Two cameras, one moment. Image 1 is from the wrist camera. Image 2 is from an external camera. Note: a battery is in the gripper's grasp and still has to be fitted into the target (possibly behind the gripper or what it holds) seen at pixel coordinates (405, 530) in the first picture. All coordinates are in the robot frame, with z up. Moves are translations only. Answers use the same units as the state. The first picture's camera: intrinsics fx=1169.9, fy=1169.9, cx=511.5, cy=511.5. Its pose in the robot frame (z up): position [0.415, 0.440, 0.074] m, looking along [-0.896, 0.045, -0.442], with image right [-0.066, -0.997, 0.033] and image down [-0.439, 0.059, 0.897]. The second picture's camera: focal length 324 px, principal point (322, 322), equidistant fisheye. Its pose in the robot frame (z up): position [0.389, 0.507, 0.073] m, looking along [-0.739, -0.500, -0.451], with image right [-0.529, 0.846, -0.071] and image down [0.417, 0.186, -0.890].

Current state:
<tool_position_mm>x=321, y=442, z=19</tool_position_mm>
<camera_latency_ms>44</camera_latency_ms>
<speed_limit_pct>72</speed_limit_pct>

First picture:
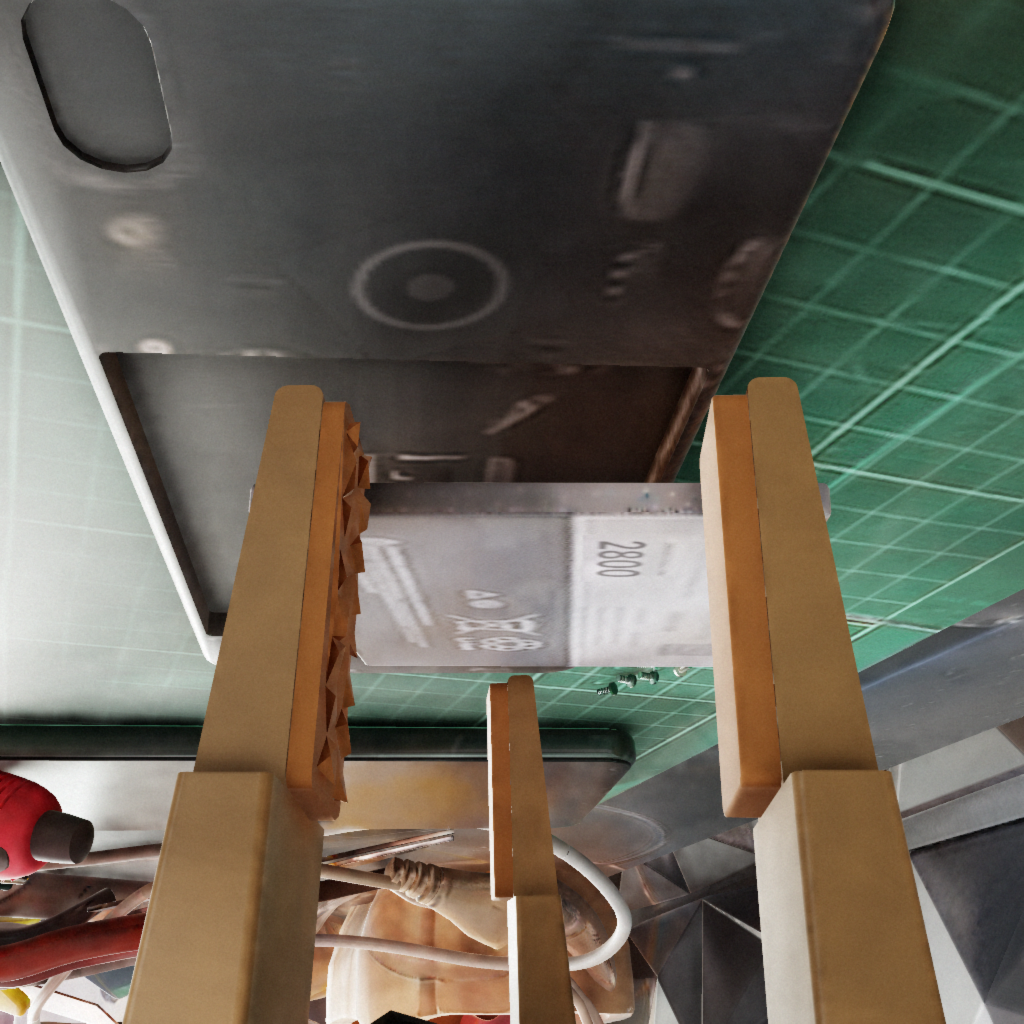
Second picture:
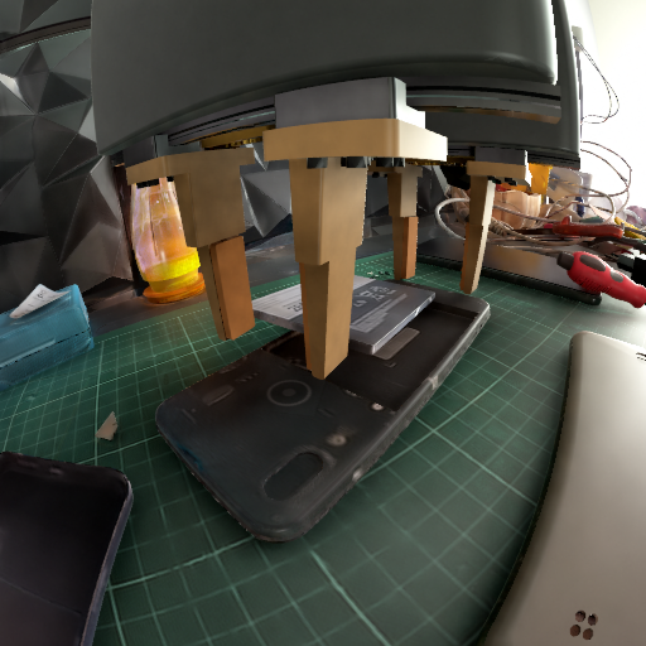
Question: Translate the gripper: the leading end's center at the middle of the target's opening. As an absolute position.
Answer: x=326, y=460, z=13
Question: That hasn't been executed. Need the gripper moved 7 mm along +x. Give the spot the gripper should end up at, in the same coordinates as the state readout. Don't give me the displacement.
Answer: x=328, y=442, z=19
